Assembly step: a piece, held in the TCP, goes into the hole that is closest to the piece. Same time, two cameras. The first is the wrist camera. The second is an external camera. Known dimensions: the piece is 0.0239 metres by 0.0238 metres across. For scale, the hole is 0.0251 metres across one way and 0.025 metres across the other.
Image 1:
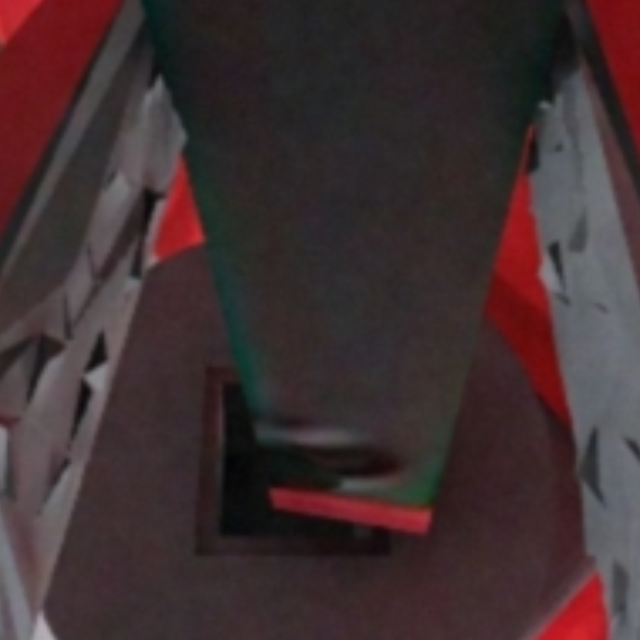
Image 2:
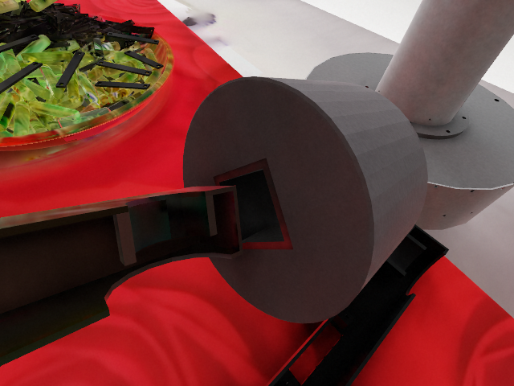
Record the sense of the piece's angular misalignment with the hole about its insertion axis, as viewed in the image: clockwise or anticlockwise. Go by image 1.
clockwise
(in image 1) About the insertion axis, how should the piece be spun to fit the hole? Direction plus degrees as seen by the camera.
CCW 10°
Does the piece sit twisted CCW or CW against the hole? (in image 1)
It sits twisted 10° CW.
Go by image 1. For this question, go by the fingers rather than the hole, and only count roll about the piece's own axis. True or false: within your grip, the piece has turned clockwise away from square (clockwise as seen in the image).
True
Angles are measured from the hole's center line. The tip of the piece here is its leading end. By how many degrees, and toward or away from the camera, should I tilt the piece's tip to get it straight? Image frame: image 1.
6 degrees, toward the camera.
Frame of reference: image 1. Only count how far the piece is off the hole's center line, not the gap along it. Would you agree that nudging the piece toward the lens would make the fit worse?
No
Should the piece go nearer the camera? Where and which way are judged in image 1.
Yes
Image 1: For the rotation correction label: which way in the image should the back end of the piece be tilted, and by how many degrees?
Right, 4°
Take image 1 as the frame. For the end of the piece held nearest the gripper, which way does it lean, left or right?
left
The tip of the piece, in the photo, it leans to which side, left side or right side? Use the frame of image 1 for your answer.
right
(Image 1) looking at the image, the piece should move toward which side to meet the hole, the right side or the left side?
the left side
